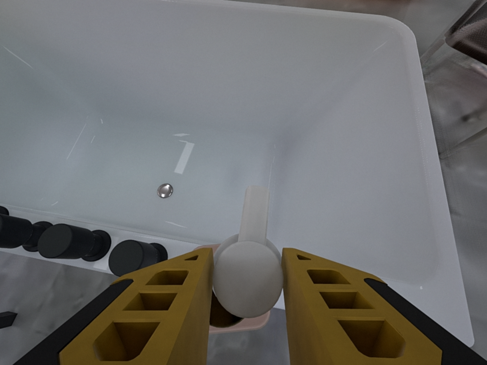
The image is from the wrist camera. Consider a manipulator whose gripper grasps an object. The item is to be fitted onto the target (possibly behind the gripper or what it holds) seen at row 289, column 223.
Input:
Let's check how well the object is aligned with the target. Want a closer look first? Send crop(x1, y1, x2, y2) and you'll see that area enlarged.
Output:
crop(150, 145, 370, 365)
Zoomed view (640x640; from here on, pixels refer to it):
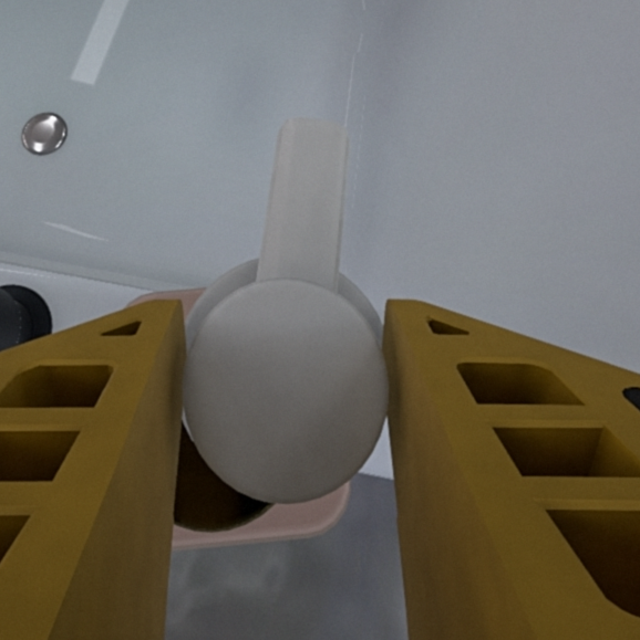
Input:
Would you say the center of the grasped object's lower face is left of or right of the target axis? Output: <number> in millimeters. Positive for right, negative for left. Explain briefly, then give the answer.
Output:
Leading end at [283, 366], target at [212, 420]
Gap along the axis ≈ 18.5 mm
Pushed straight on, it lands at [282, 363]
Its miss has a component of 69.1 px right
Scale that way ≈ 4.57 px/mm
Offset = 69.1 / 4.57 = 15.1 mm
=> +15.1
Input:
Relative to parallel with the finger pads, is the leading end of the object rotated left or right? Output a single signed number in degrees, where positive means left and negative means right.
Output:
0
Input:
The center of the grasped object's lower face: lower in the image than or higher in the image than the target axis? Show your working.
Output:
Leading end at [283, 366], target at [212, 420]
Gap along the axis ≈ 18.5 mm
Pushed straight on, it lands at [282, 363]
Its miss has a component of 56.7 px up in the image
Scale that way ≈ 5.04 px/mm
Offset = 56.7 / 5.04 = 11.2 mm
=> higher
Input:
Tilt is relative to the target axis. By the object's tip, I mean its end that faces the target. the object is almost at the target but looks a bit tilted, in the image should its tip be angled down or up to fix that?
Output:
its tip should be angled down.
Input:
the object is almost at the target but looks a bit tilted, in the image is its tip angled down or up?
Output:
its tip is angled up.
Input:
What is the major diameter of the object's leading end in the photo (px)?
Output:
236
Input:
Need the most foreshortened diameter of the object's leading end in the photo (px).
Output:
216
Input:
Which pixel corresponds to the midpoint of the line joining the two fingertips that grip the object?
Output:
[284, 319]
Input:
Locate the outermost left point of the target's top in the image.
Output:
[117, 420]
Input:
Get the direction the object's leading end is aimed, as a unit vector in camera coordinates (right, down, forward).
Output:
[0.01, 0.34, 0.94]
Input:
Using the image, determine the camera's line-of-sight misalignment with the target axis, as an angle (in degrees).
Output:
8
